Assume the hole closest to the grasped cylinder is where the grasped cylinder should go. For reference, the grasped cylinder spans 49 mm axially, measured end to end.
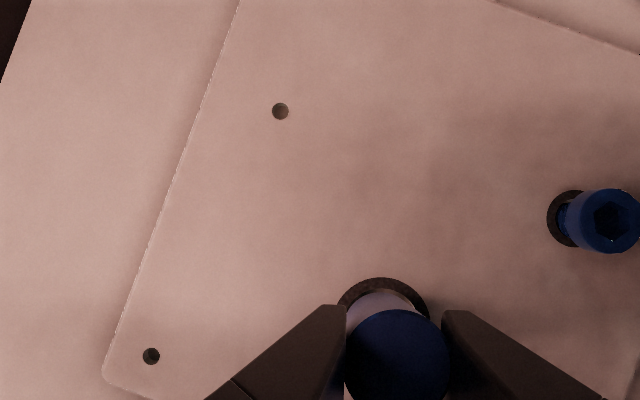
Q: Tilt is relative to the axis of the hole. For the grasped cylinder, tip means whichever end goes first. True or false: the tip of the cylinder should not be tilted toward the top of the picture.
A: False
